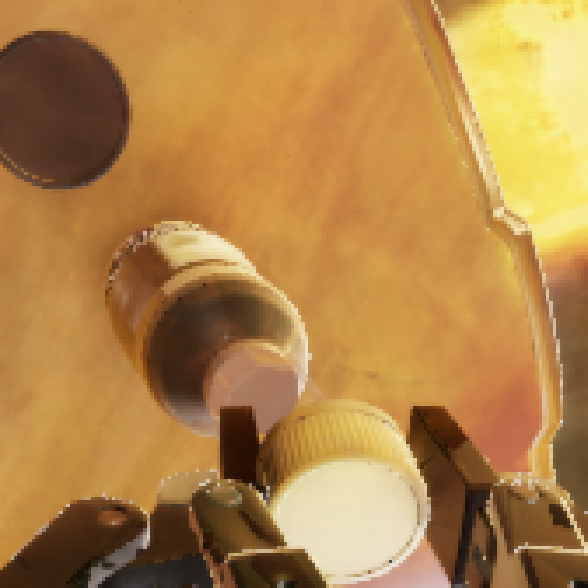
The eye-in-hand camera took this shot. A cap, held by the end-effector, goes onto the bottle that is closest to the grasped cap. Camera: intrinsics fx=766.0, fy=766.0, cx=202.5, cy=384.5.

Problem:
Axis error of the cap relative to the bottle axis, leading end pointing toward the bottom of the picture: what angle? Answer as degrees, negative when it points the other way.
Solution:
-11.9
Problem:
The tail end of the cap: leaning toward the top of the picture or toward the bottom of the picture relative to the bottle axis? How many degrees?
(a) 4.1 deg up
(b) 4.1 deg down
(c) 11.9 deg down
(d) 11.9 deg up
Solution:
c
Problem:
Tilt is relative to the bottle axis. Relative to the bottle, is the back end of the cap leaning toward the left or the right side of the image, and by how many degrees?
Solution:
Toward the left side, 9.0 degrees
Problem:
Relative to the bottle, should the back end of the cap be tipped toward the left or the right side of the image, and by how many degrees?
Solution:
Toward the right side, 9.0 degrees
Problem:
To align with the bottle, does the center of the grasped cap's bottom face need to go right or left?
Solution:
Left
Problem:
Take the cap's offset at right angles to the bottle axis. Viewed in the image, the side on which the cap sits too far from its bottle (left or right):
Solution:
Right
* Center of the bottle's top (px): [272, 412]
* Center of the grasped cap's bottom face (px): [330, 466]
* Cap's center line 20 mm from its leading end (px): [347, 525]
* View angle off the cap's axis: 35.6 deg
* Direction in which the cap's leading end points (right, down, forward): [-0.01, -0.47, 0.88]
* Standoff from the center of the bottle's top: 35.2 mm
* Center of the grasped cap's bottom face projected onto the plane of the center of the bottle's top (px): [285, 415]
